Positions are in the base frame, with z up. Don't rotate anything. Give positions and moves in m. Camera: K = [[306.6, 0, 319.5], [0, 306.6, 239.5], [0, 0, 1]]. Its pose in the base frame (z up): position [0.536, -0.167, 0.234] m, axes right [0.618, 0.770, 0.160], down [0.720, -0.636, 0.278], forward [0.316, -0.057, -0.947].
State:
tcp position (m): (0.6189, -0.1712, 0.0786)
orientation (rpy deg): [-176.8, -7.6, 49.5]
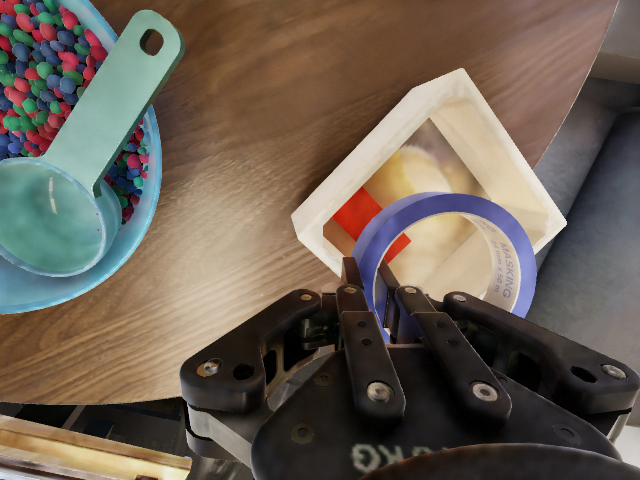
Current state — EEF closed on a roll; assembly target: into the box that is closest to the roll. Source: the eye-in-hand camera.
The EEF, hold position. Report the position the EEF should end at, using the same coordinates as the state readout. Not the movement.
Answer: (0.6189, -0.1712, 0.0786)
